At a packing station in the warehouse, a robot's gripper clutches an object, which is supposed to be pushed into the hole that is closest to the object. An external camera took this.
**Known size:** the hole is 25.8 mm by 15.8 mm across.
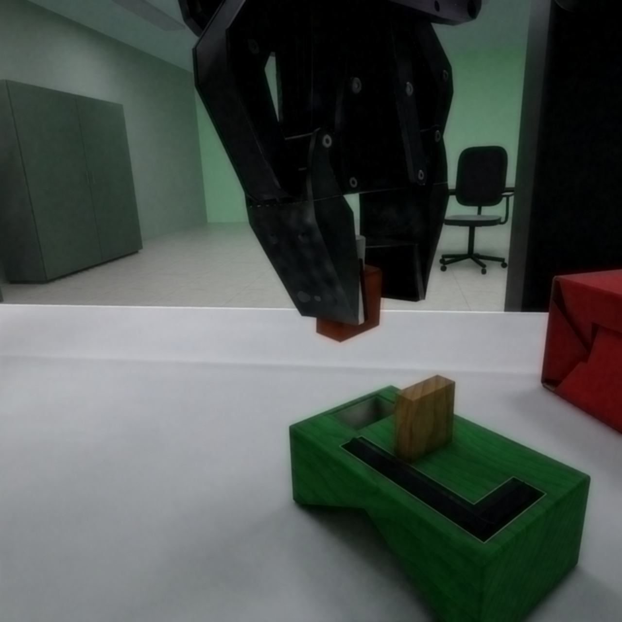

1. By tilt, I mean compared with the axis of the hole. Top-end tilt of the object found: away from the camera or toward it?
The top end is tilted 4° toward the camera.
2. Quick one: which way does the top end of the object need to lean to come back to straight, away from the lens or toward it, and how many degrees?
Away from the lens, 4°
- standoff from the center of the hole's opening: 36.5 mm
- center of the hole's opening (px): (367, 410)
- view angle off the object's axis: 67°
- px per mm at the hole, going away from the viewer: 1.2
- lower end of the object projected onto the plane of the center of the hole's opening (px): (349, 417)
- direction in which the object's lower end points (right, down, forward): [0.00, 0.93, 0.36]
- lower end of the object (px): (347, 331)
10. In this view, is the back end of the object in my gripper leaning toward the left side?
No
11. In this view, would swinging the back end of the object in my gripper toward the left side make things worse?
No
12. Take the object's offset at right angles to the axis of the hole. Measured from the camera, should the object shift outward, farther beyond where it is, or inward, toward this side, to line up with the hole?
Outward
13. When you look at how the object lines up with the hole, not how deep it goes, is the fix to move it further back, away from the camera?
Yes
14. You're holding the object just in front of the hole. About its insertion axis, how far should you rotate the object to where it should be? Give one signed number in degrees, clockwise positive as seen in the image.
+8°
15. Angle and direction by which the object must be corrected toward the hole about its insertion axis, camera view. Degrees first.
8° clockwise
